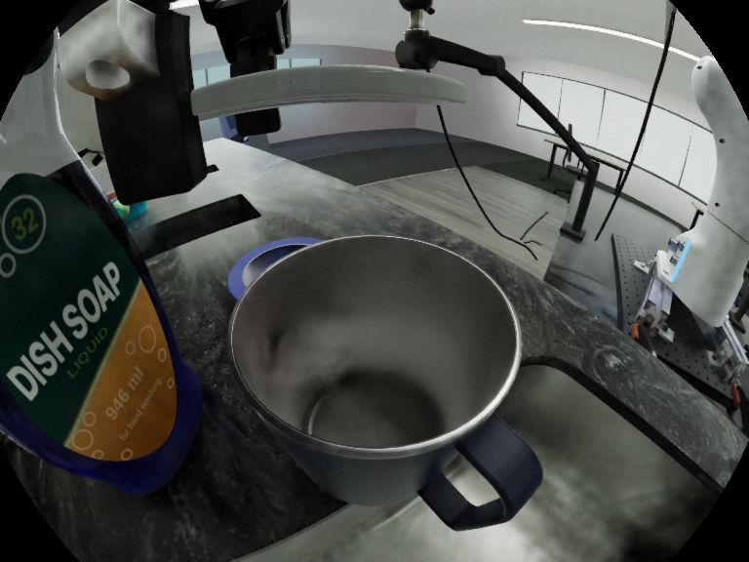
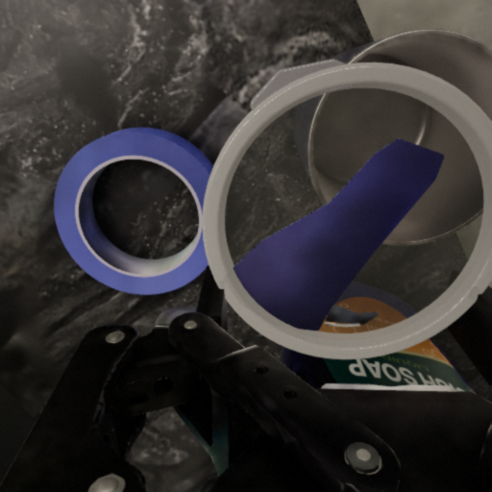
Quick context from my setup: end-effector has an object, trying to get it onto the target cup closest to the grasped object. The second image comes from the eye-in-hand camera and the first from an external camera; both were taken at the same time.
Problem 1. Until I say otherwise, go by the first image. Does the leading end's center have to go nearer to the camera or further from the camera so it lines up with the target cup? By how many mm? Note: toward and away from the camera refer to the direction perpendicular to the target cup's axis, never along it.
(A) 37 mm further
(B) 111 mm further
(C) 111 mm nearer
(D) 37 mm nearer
D
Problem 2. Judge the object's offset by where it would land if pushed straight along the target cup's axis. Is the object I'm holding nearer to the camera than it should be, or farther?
It's farther than it should be.
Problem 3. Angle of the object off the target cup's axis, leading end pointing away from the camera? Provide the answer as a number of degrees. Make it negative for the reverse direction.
0
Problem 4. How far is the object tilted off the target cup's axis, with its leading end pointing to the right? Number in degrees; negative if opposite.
0
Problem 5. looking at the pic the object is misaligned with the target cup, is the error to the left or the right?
to the left
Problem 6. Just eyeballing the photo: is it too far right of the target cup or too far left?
It's too far left.
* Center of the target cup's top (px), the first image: (375, 304)
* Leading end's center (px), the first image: (309, 103)
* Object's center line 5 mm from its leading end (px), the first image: (309, 89)
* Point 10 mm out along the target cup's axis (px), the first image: (375, 276)
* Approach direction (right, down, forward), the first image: [-0.01, 0.80, 0.60]
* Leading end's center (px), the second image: (345, 227)
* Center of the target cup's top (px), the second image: (414, 146)
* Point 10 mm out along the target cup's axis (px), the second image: (423, 150)
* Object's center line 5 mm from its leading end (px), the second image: (348, 232)
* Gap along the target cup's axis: 54 mm
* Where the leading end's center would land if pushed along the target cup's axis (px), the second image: (322, 186)
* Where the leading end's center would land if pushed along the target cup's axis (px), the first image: (320, 245)
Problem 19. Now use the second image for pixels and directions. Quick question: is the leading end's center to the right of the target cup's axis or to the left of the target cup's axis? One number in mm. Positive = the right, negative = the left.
-37
